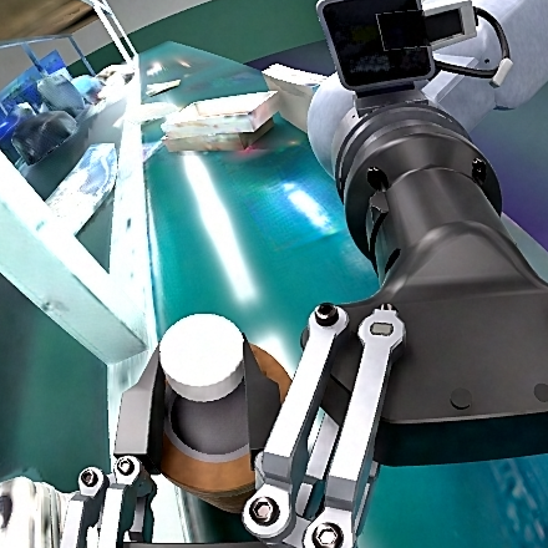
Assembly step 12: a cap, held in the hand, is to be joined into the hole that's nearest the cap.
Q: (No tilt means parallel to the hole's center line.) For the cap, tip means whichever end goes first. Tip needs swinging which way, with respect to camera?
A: Away from the camera.
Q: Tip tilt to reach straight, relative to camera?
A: 3.5° away from the camera.
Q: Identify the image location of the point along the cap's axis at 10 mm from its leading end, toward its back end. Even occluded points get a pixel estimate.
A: (202, 353)
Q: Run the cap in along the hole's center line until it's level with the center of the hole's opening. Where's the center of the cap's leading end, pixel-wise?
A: (205, 369)
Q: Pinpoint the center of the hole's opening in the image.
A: (216, 407)
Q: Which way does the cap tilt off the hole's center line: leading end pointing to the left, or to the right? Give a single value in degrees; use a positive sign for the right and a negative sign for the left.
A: 3.0
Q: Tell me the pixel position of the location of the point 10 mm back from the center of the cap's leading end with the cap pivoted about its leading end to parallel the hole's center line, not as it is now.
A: (203, 354)
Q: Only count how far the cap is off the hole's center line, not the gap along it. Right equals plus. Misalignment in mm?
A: -2.6 mm
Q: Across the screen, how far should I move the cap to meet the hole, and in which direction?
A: 2.6 mm to the right
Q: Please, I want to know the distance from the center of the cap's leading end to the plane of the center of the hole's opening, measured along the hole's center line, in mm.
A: 4.1
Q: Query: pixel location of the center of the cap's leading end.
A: (205, 365)
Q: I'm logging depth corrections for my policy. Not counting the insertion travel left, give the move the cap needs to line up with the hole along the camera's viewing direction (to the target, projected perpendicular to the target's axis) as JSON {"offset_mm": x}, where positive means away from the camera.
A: {"offset_mm": -19.4}
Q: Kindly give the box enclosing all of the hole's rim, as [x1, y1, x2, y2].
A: [167, 364, 264, 454]
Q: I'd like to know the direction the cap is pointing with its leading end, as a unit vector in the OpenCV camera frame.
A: [0.04, 0.59, 0.81]
